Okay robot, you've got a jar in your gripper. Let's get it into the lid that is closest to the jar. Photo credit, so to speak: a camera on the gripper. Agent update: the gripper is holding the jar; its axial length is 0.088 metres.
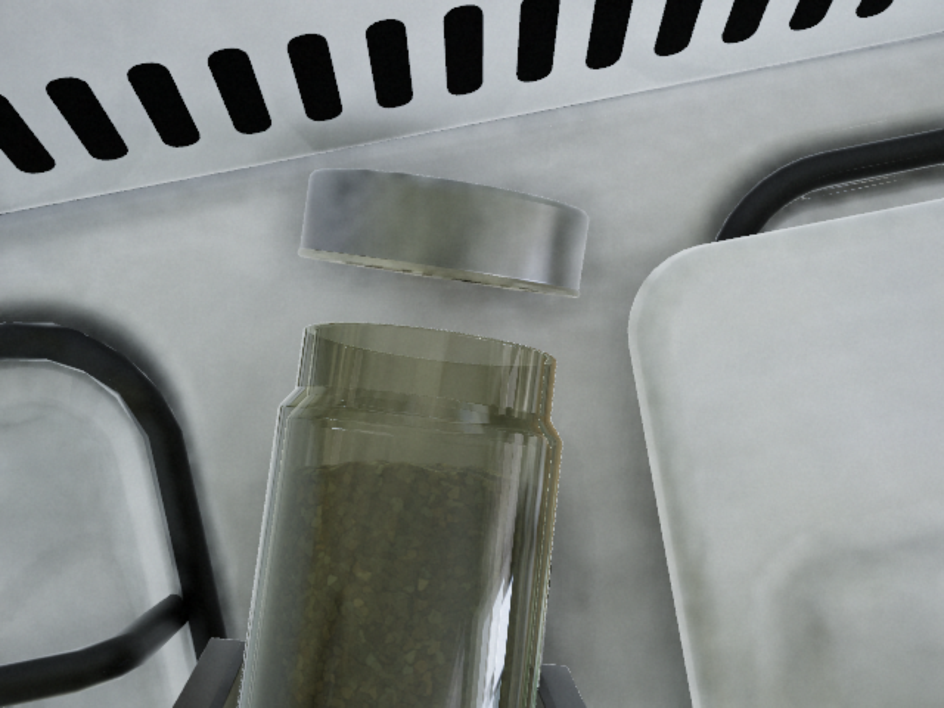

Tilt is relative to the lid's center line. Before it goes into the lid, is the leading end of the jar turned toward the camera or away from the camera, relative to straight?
away

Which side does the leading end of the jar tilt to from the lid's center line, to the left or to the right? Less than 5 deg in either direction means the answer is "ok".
ok

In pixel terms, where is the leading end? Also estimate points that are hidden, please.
(430, 345)

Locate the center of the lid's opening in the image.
(438, 275)

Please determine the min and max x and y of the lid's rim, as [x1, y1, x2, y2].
[312, 257, 565, 293]

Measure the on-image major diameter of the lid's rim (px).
255

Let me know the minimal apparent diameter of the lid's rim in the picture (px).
5

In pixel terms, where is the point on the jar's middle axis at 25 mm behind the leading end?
(411, 502)

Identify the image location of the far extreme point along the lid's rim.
(438, 277)

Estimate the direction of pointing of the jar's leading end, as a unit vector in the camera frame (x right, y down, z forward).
[0.11, -0.99, 0.12]

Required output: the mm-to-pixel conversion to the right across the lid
6.2

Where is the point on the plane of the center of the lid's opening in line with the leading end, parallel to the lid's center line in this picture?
(440, 275)
